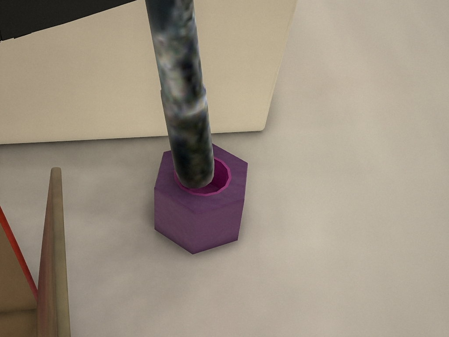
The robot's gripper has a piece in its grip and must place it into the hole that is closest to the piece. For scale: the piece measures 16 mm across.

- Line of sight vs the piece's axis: 46°
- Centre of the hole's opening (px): (202,174)

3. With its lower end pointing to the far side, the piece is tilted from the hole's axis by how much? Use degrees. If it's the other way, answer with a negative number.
-1
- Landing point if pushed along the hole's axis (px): (196,179)

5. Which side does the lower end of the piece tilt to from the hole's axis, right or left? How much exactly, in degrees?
Right, 9°

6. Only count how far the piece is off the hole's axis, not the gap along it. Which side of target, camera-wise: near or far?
Near.

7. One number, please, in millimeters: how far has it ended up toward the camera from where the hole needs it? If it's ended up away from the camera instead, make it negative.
+3 mm
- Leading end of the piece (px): (196,177)
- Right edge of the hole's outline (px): (228,176)
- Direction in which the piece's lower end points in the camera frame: [0.07, 0.72, 0.69]
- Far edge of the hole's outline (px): (203,156)
